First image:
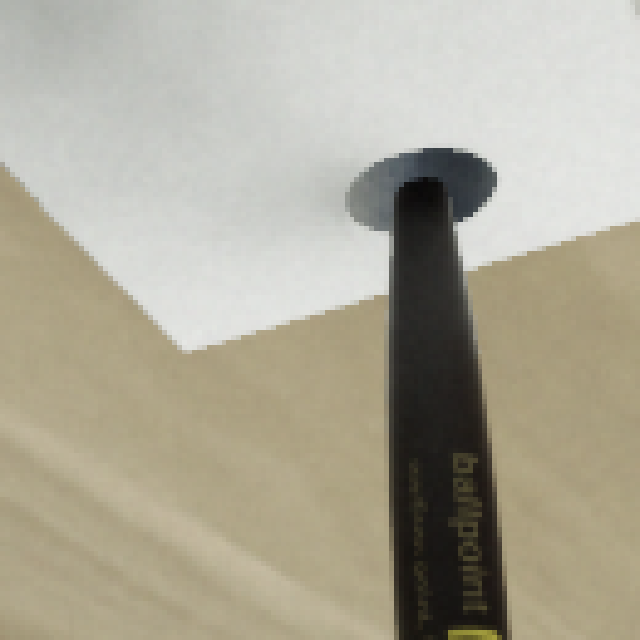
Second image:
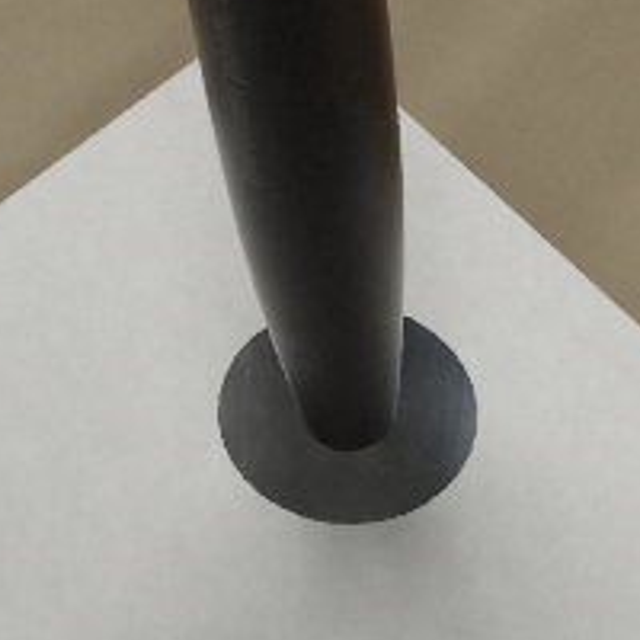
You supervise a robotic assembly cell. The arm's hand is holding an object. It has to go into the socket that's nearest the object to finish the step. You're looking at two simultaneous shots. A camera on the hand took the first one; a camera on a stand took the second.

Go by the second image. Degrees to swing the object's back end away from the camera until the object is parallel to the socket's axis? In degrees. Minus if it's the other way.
2.2

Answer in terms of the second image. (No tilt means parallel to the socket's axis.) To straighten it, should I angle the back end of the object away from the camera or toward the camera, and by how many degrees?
Away from the camera, 2.2 degrees

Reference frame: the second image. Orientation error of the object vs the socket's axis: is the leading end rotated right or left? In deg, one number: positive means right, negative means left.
6.1

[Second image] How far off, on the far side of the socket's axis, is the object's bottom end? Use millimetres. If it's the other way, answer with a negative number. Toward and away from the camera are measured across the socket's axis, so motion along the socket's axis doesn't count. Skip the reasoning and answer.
0.0

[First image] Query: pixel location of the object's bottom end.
(420, 196)

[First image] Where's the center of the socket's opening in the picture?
(421, 192)

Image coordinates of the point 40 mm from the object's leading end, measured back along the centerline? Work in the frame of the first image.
(447, 571)

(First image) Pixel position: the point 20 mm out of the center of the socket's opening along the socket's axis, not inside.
(431, 388)

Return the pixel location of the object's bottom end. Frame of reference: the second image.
(349, 410)

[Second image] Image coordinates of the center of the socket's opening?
(347, 413)

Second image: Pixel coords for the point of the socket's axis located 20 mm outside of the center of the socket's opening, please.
(360, 214)

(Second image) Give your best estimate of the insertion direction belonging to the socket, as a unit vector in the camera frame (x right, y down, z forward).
[-0.03, 0.52, 0.85]

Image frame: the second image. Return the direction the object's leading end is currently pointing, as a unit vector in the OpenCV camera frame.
[0.07, 0.49, 0.87]

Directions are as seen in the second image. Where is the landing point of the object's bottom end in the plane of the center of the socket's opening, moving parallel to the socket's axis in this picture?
(349, 413)

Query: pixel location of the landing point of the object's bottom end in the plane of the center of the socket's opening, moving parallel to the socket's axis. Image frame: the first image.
(420, 193)

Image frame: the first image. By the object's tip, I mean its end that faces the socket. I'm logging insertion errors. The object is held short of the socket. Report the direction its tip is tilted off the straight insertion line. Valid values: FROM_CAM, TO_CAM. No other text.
FROM_CAM

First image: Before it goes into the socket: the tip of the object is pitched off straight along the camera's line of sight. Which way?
Away from the lens

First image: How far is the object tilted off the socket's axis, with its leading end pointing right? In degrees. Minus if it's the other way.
-1.1
